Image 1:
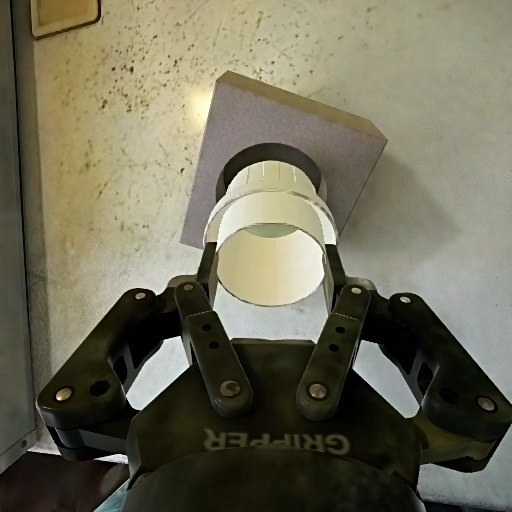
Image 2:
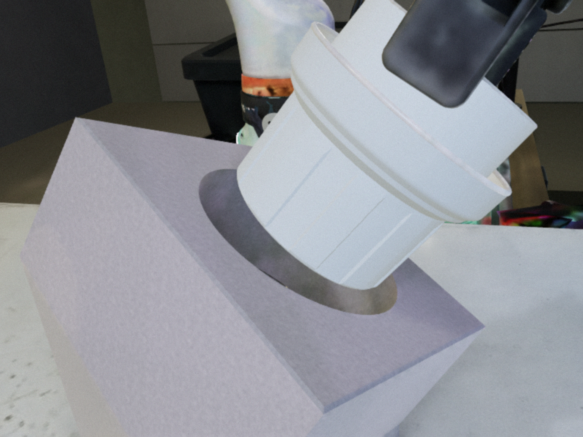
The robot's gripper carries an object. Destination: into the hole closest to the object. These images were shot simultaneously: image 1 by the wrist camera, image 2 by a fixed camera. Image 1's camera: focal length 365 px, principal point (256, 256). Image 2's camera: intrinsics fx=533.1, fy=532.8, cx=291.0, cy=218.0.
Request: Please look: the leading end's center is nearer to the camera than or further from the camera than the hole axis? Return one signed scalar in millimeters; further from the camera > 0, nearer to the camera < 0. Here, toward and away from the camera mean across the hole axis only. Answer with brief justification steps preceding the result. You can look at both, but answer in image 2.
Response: Image 2: leading end at (309, 222), hole at (302, 234)
Image 1: leading end at (270, 201), hole at (270, 198)
Let g be the gap along the axis, d the offset away from image 2's camera, and s the offset to the right in image 2
s ≈ 0.0 mm
In image 2 it looks 4.5 mm out along the axis: 0.92 g + 0.38 d = 4.5
In image 1 it looks 0.3 mm across the axis (right is positive): 0.97 d + 0.22 s = 0.3
Solving: g = 4.8 mm, d = 0.3 mm
Answer: 0.3
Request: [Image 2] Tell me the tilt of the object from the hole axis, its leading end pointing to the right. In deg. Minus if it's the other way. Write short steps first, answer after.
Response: Leading end at (309, 222)
50 mm back along its center line: (418, 99)
If it were straight, that would be at (398, 85)
The difference has a component of 23.9 px to the right
At about 3.51 px/mm, that's 23.9 / 3.51 = 6.8 mm
Its back end leans asin(6.8 / 50) = 8° that way, so its leading end points to the left
Answer: -8
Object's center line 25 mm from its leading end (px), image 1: (270, 224)
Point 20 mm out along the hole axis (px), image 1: (269, 211)
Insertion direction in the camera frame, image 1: [0.06, -0.53, 0.84]
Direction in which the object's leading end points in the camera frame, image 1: [0.04, -0.64, 0.76]
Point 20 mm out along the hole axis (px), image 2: (334, 183)
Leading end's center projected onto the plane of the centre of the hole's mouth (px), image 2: (302, 233)
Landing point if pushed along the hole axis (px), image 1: (271, 198)
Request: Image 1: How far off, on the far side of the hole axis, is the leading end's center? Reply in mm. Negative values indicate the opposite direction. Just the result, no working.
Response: 0.0
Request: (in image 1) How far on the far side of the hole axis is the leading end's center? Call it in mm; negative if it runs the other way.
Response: 0.0
